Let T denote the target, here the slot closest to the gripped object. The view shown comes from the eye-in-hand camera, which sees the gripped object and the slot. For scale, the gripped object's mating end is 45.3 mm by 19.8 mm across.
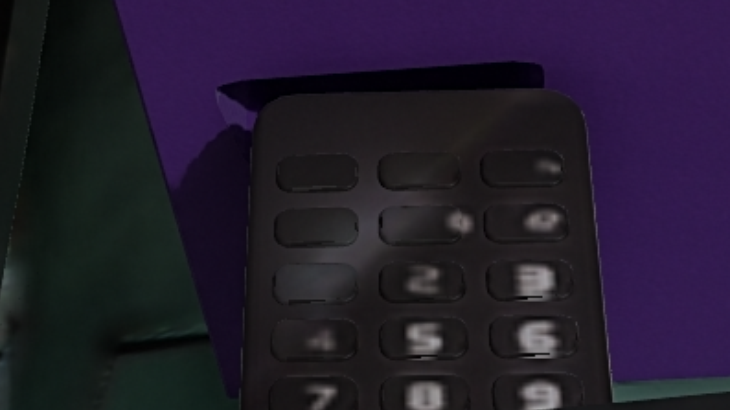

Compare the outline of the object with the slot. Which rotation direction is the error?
Clockwise

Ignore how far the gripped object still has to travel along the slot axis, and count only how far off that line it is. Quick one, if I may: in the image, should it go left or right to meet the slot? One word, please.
left

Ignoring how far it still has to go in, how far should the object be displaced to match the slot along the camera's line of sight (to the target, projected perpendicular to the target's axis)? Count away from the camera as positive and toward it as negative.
+2 mm

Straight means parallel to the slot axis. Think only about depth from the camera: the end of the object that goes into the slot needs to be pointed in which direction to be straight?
Away from the camera
